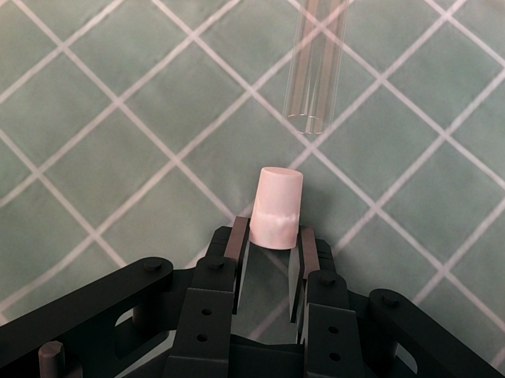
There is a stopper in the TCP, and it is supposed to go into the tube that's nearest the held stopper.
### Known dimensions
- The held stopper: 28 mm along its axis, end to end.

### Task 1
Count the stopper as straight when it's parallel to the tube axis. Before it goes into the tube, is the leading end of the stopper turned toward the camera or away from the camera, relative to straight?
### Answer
toward
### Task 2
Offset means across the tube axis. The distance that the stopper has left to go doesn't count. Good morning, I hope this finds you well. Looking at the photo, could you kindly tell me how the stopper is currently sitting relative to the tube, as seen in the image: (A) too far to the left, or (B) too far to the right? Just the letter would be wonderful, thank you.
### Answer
A
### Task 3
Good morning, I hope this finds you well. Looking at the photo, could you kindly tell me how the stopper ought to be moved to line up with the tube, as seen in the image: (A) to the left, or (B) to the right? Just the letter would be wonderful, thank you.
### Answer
B
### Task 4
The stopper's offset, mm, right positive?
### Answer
-6.3 mm
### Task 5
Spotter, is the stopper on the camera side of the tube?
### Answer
Yes
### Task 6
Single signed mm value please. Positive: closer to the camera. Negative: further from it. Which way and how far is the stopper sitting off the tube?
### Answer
2.5
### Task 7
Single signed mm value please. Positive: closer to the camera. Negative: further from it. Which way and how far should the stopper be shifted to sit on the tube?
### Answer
-2.5
